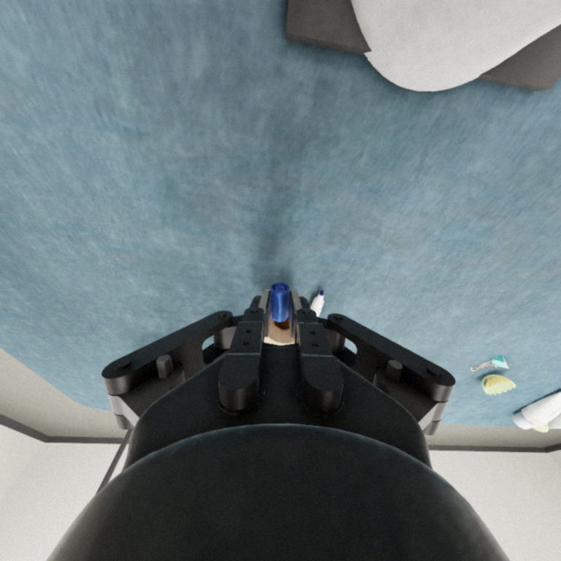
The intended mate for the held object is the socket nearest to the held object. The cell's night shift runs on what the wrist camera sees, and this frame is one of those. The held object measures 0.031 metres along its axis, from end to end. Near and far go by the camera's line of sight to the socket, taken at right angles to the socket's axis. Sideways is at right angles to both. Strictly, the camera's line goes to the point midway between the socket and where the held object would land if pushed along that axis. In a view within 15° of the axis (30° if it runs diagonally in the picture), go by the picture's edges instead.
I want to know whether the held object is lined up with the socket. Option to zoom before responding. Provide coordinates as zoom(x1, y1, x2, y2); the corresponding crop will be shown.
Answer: zoom(240, 260, 340, 360)
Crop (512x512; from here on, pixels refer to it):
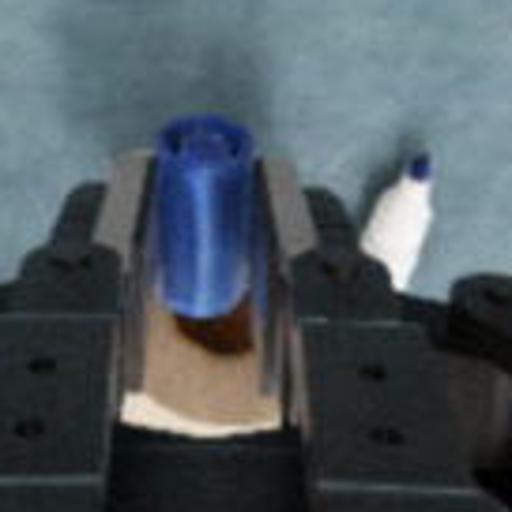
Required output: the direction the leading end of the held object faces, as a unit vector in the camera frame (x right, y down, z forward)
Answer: [-0.02, 0.87, 0.50]
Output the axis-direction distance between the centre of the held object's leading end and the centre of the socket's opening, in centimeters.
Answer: 0.47
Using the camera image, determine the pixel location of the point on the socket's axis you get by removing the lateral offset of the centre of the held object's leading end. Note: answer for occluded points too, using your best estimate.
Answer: (230, 290)
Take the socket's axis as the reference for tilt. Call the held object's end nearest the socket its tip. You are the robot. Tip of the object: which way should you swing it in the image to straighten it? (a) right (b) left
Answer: b
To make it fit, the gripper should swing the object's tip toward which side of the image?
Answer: Left
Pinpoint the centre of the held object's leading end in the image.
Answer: (200, 288)
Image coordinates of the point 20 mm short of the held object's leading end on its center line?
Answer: (203, 195)
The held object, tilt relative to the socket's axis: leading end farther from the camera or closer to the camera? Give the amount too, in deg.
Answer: 22° closer
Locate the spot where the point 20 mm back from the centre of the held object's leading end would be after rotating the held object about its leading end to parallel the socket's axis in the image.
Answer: (219, 238)
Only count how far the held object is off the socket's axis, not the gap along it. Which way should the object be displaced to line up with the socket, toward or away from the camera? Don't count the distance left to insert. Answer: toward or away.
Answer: away
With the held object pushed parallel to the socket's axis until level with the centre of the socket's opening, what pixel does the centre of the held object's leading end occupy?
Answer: (196, 299)
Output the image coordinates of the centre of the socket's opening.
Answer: (226, 300)
